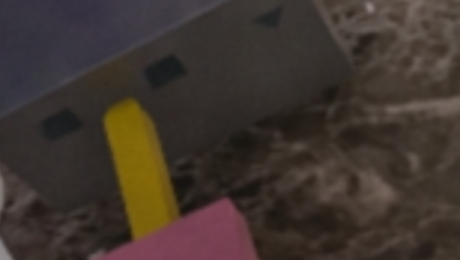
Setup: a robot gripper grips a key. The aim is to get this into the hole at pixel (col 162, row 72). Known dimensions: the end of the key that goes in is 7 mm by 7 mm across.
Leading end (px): (125, 109)
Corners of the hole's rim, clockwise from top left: (134, 73), (173, 53), (188, 72), (151, 91)
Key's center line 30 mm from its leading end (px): (160, 237)
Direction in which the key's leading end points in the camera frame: [-0.17, -0.74, 0.65]
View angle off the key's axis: 48 degrees
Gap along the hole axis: 3.7 mm
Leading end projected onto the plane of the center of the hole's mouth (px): (119, 93)
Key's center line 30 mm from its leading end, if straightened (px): (174, 249)

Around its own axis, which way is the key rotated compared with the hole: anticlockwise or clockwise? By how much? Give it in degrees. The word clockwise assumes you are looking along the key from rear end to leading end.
Unclear from this view: somewhere between 10 degrees clockwise and 24 degrees anticlockwise. I'd look again from closer, or from another side.

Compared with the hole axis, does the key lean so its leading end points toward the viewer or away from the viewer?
Away

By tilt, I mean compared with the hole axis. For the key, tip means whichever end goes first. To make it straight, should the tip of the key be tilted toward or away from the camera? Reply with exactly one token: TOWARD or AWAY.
TOWARD
